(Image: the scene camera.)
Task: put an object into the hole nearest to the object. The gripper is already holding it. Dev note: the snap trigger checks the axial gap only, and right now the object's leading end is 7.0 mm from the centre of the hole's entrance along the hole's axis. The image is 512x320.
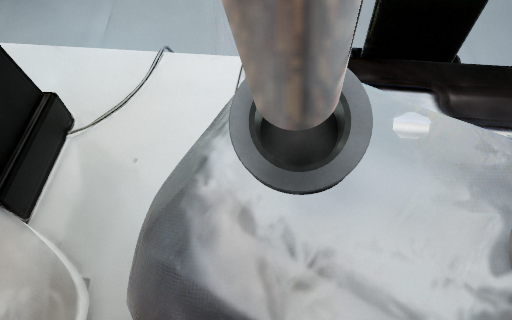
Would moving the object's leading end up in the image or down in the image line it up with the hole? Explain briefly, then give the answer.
Leading end at (295, 89), hole at (299, 120)
Gap along the axis ≈ 7.0 mm
Pushed straight in, it lands at (295, 93)
Its miss has a component of 27.6 px up in the image
Scale that way ≈ 1.58 px/mm
Offset = 27.6 / 1.58 = 17.5 mm
Answer: Down
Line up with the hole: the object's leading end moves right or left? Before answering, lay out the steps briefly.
Leading end at (295, 89), hole at (299, 120)
Gap along the axis ≈ 7.0 mm
Pushed straight in, it lands at (295, 93)
Its miss has a component of 2.8 px left
Scale that way ≈ 1.62 px/mm
Offset = 2.8 / 1.62 = 1.7 mm
Answer: Right
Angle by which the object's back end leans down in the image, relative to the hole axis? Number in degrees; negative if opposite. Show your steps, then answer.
Leading end at (295, 89)
50 mm back along its center line: (294, 40)
If it were straight, that would be at (295, 56)
The difference has a component of 16.9 px up in the image
At about 2.1 px/mm, that's 16.9 / 2.1 = 8.0 mm
Its back end leans asin(8.0 / 50) = 9° that way, so its leading end points down in the image
Answer: -9
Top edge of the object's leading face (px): (295, 50)
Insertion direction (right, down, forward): [0.12, 0.10, 0.99]
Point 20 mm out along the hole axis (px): (299, 113)
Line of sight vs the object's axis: 26 degrees
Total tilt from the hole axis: 9 degrees
